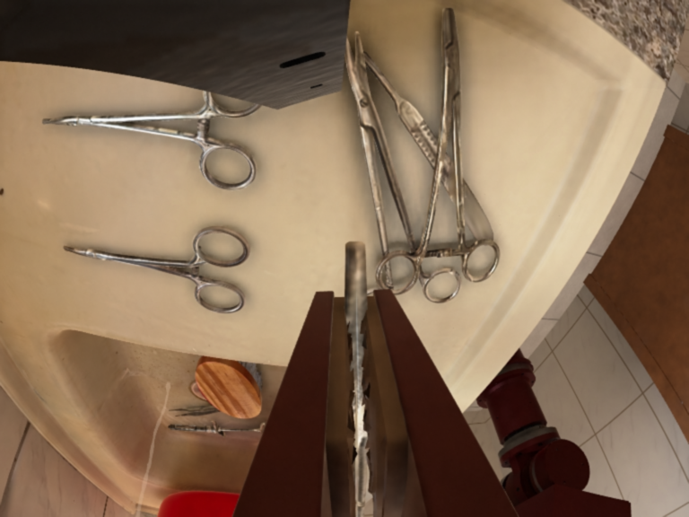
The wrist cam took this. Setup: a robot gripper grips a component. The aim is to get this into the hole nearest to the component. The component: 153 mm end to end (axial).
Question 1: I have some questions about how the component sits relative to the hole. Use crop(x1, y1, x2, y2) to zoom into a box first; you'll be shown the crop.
crop(130, 0, 550, 420)
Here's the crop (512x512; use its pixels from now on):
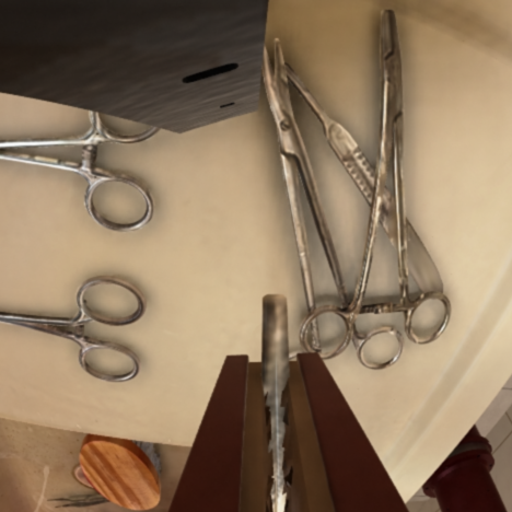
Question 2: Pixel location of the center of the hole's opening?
(210, 73)
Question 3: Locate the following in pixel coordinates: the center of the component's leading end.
(274, 295)
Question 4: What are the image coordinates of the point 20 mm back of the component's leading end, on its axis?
(275, 416)
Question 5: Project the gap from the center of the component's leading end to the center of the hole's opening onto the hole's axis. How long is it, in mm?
28.8 mm
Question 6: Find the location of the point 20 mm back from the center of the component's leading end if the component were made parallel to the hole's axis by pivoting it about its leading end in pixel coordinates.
(309, 420)
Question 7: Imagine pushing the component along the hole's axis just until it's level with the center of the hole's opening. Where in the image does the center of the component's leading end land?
(209, 69)
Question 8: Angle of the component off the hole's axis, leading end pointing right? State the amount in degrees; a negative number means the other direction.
13
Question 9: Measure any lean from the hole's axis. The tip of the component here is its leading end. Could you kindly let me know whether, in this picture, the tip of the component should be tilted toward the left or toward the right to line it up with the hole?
The tip should be tilted toward the left.
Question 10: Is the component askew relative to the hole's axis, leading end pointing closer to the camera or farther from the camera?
closer
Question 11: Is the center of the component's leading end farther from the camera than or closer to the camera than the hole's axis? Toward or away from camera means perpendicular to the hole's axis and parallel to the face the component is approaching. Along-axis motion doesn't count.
closer
